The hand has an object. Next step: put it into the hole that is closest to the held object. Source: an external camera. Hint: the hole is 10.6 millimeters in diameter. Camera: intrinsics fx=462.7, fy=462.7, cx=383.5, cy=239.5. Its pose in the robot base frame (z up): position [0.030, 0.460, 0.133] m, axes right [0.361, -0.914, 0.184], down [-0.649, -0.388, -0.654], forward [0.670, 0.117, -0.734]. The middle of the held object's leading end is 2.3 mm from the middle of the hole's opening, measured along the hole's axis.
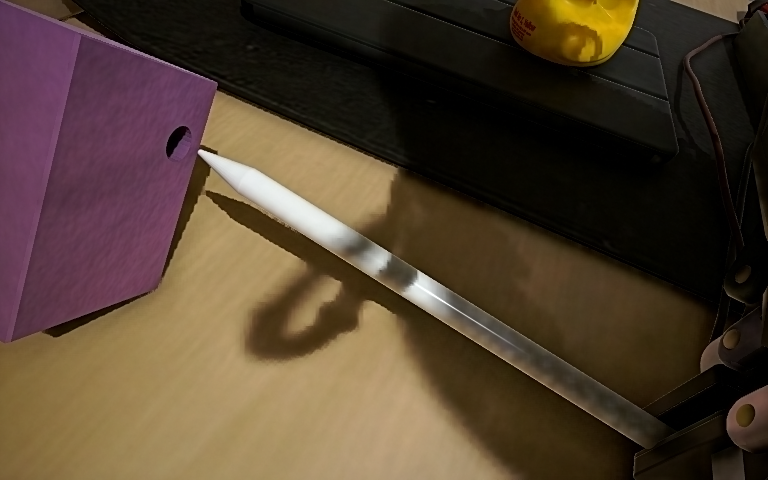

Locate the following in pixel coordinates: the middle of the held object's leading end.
(198, 151)
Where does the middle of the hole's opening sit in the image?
(179, 144)
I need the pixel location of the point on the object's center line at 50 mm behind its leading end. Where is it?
(342, 241)
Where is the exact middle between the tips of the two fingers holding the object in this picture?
(668, 463)
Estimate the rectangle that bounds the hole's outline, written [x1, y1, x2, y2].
[166, 125, 191, 162]
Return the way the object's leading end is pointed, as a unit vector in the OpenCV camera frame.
[-0.85, -0.53, 0.03]
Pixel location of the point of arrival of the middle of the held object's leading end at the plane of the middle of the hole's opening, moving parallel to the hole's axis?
(191, 148)
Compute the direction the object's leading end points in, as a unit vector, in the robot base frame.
[0.06, 0.98, 0.17]
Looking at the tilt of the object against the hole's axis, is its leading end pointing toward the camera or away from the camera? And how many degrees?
Toward, 5°
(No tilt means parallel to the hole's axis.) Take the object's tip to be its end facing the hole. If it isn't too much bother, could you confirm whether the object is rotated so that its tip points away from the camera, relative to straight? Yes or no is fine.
No
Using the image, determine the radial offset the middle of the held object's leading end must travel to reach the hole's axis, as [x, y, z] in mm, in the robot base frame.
[-4.7, 0.0, 4.5]
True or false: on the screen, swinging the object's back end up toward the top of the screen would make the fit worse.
False
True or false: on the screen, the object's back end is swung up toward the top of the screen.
False
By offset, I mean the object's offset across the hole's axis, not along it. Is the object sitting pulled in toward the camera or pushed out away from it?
Pushed out away from the camera, 6.5 mm.
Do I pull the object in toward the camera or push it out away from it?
Pull it in toward the camera, 6.5 mm.
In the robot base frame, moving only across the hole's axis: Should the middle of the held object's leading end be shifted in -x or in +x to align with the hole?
-x
